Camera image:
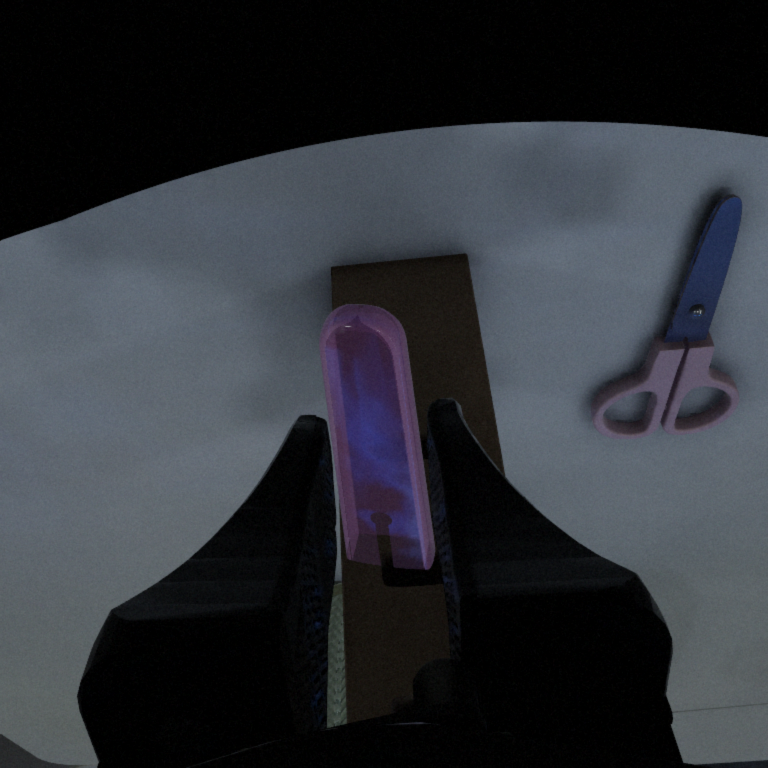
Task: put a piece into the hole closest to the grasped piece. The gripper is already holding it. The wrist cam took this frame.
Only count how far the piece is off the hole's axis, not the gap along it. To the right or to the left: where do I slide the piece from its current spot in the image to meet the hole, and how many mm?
To the right, 7.6 mm

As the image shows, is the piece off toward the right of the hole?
No

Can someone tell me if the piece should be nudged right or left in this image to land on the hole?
It should be nudged right.

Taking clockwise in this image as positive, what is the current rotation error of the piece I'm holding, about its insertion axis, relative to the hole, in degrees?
+14°

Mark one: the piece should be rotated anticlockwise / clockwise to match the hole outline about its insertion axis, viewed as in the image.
anticlockwise

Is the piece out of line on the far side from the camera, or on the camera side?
On the camera side, 3.4 mm.

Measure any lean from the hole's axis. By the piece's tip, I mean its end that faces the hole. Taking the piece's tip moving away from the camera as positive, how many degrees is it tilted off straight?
-6°

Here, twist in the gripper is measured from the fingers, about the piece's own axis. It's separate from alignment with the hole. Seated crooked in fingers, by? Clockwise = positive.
+13°

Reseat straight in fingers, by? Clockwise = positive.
-13°

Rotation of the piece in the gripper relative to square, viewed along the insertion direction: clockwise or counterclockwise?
Clockwise
